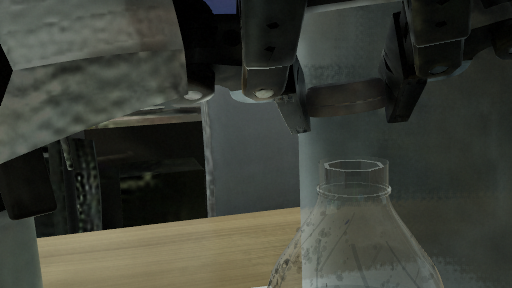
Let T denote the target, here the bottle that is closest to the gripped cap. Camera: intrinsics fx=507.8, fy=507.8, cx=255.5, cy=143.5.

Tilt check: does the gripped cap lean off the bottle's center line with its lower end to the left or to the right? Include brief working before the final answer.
Lower end at (347, 110)
10 mm back along its center line: (343, 81)
If it were straight, that would be at (346, 81)
The difference has a component of 3.5 px to the left
At about 3.04 px/mm, that's 3.5 / 3.04 = 1.2 mm
Its rear end leans asin(1.2 / 10) = 7° that way, so its lower end points to the right
=> right
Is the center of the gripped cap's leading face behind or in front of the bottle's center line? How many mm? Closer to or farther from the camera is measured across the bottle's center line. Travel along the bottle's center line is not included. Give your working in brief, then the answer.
Lower end at (347, 110), bottle at (353, 165)
Gap along the axis ≈ 19.1 mm
Pushed straight on, it lands at (347, 166)
Its miss has a component of 1.3 px toward the viewer
Scale that way ≈ 0.57 px/mm
Offset = 1.3 / 0.57 = 2.3 mm
=> 2.3 mm in front
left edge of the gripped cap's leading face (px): (308, 116)
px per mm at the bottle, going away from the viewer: 0.6
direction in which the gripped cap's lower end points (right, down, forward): [0.15, 0.98, 0.14]
